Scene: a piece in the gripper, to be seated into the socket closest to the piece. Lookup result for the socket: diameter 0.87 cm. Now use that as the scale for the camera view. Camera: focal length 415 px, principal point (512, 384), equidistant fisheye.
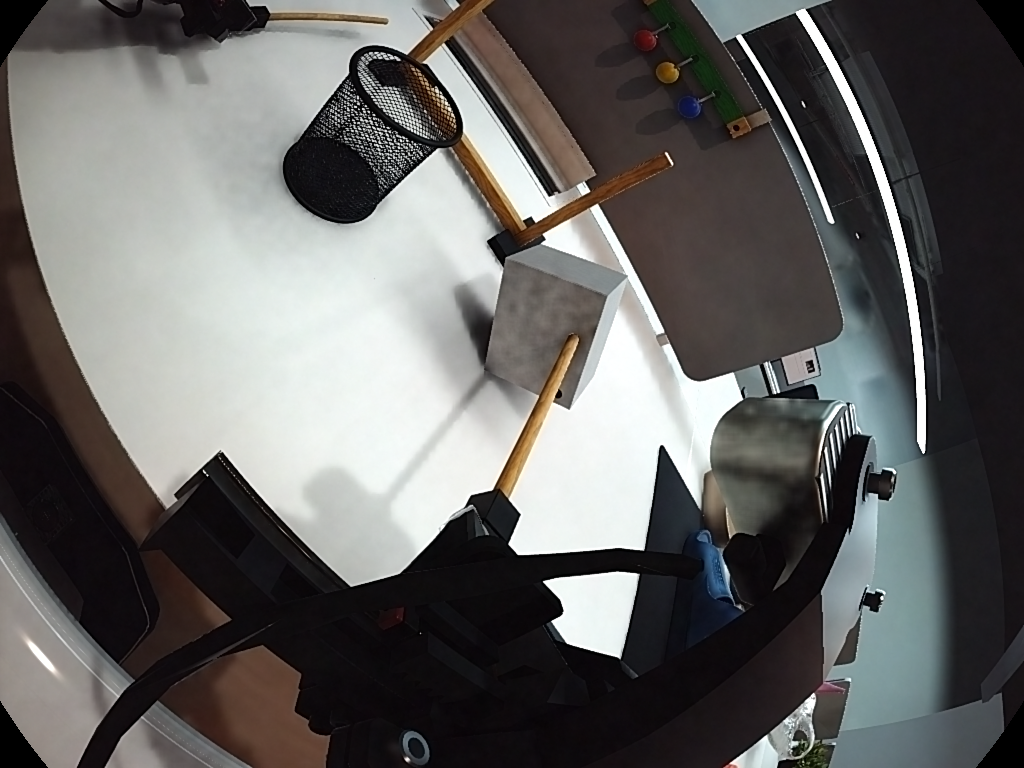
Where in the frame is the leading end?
(573, 338)
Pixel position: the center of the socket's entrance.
(573, 339)
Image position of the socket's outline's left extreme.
(567, 338)
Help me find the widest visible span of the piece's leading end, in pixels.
11
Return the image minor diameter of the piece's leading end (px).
10
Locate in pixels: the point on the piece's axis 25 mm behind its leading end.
(566, 354)
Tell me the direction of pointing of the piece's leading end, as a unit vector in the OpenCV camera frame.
[0.32, -0.52, 0.79]
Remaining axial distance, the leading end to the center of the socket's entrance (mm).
2 mm
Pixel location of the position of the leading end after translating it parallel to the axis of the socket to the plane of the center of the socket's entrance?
(574, 337)
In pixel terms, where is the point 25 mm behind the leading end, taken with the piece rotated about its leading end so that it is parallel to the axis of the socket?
(560, 351)
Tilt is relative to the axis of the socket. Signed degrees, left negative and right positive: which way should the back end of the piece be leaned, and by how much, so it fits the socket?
-8.9°
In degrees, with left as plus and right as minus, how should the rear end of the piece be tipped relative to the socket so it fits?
+8.9°
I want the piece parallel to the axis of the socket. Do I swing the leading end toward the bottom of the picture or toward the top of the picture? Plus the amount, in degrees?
3.7 degrees down
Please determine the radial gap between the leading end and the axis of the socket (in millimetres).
2
